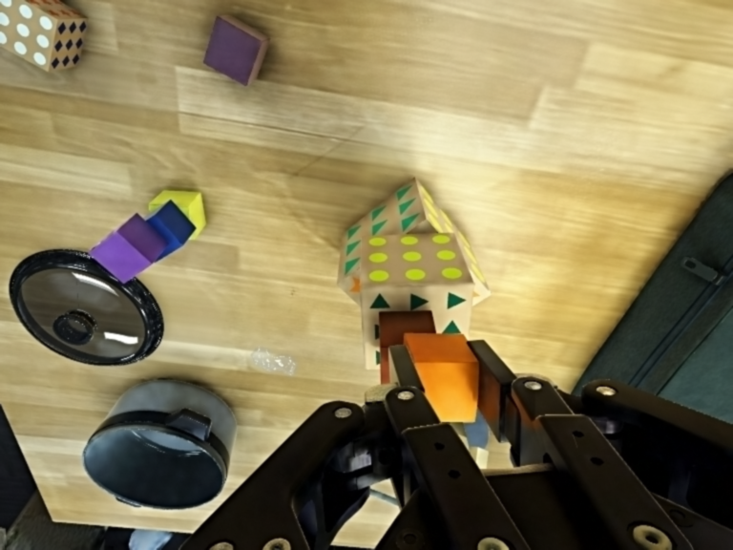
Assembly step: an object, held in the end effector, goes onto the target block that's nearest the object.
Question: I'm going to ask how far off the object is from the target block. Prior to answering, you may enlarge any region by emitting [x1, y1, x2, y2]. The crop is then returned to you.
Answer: [340, 260, 530, 450]
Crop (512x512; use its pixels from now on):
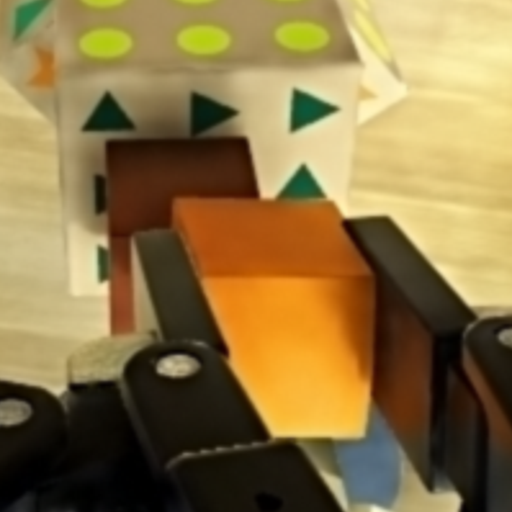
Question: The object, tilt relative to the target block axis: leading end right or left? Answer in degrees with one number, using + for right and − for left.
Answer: -6.2
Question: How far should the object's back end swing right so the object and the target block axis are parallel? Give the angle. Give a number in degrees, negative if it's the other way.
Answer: -6.2
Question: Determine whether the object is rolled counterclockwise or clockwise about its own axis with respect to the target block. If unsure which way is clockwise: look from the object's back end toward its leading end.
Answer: Clockwise
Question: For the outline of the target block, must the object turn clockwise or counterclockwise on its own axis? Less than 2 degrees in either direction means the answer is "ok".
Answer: Counterclockwise
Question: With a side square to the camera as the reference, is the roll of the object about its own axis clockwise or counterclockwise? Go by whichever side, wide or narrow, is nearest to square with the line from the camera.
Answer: Clockwise
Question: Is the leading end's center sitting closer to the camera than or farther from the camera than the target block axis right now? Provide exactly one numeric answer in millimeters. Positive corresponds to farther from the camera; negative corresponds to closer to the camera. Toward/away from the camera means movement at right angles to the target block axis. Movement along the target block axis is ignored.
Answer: -7.2
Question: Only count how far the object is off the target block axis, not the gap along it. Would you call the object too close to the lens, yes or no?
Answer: Yes
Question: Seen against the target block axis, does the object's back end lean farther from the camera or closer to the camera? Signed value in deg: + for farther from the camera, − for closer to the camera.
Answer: -15.6
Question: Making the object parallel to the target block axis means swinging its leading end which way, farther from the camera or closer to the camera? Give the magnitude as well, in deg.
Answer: 15.6 degrees closer
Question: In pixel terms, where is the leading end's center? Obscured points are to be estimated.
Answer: x=246, y=271
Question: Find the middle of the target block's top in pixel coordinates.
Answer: x=186, y=289
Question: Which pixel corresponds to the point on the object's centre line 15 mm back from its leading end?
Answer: x=268, y=320
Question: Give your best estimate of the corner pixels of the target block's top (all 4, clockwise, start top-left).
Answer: x=108, y=235, x=269, y=231, x=260, y=340, x=110, y=343
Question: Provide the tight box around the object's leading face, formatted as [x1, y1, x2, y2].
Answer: [161, 196, 334, 343]
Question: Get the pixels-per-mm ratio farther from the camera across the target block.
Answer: 4.4
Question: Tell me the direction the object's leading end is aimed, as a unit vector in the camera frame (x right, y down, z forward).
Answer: [-0.06, -0.28, 0.96]
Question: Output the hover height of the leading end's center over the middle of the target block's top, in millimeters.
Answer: 4.9
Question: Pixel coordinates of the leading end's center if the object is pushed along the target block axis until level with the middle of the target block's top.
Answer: x=243, y=250
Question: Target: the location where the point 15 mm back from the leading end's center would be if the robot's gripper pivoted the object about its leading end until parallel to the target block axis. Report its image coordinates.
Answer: x=260, y=343
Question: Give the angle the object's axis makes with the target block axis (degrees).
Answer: 16.8
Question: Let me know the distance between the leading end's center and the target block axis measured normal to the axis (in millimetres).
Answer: 12.3
